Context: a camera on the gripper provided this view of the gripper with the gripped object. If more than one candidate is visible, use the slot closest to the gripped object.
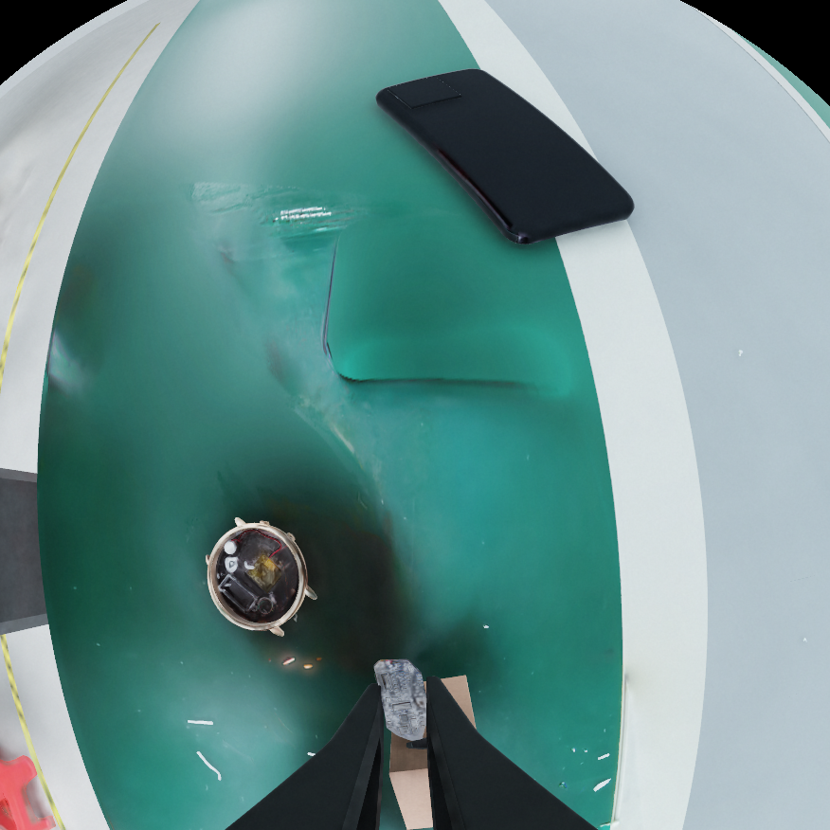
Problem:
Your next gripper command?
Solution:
Shift the gripped object 6.0 mm right and 1.9 mm away from the camera. Then guide it straight in.
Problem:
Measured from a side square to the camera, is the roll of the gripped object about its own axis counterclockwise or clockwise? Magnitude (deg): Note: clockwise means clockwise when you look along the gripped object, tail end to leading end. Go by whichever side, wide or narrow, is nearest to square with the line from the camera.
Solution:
clockwise, 10°
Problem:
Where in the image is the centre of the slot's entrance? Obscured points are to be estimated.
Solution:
(436, 741)
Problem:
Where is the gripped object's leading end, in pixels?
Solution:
(414, 739)
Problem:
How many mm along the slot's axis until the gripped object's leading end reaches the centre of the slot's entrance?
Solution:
4.5 mm
